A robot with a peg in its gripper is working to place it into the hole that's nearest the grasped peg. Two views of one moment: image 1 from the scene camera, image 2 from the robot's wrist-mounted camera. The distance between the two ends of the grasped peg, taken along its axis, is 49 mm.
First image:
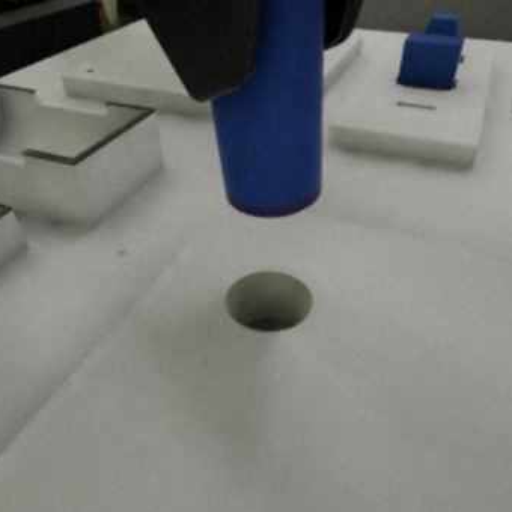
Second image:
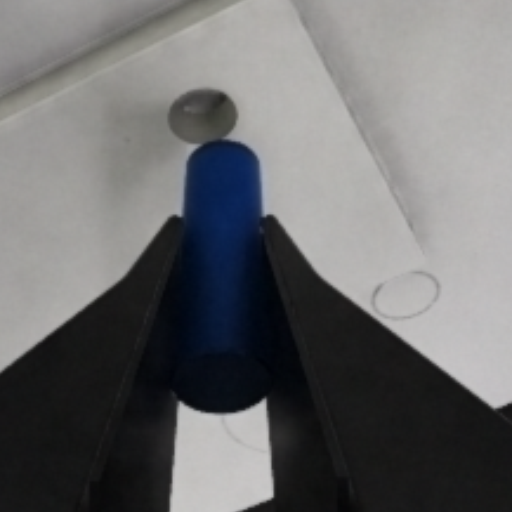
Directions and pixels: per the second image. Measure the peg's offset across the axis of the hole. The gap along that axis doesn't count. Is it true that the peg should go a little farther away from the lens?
Yes

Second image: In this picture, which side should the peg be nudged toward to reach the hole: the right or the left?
It should be nudged toward the left.

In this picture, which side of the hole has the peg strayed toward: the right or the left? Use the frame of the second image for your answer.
It has strayed toward the right.

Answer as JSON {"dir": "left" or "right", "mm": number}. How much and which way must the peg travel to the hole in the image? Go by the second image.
{"dir": "left", "mm": 3.1}

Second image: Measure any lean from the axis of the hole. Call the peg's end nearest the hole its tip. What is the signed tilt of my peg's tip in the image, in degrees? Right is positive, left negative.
5.3°

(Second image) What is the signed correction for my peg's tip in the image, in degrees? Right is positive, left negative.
-5.3°

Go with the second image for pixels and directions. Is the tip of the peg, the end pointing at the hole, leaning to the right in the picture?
Yes
